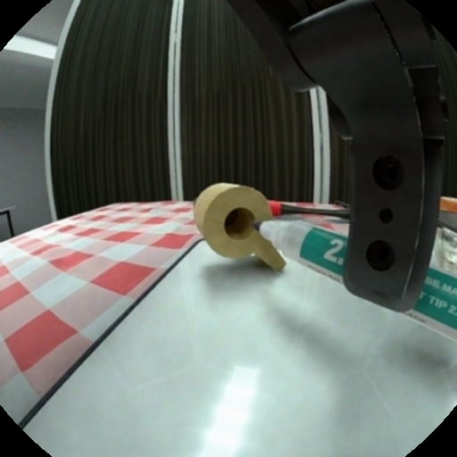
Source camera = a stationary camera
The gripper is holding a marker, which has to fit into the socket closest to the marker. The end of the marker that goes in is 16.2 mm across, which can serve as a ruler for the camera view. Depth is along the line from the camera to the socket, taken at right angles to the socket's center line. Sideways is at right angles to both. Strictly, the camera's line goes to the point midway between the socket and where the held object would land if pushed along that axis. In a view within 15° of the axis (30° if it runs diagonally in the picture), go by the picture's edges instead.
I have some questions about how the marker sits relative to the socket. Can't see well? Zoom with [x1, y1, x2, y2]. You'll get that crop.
[200, 150, 410, 360]
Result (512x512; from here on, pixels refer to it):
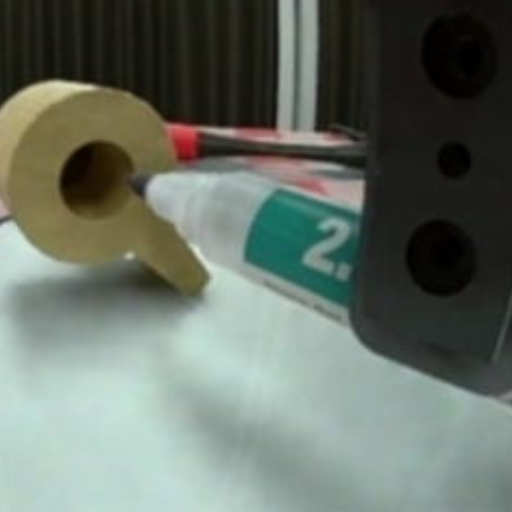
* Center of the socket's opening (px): (98, 180)
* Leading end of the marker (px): (129, 179)
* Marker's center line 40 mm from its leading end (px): (296, 245)
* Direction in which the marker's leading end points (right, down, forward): [-0.53, -0.26, 0.81]
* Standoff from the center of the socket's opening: 11.2 mm
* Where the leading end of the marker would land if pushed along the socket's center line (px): (108, 168)
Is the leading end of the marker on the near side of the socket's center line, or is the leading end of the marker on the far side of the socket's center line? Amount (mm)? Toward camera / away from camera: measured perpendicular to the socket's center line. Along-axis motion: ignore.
Far side, 0.6 mm
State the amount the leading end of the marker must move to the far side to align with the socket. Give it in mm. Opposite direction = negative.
-0.6
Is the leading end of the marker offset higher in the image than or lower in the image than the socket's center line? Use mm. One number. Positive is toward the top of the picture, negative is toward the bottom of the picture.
3.6
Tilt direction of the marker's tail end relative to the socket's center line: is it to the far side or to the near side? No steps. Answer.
Far side
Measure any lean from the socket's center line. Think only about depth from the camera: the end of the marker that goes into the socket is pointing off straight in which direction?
Toward the camera
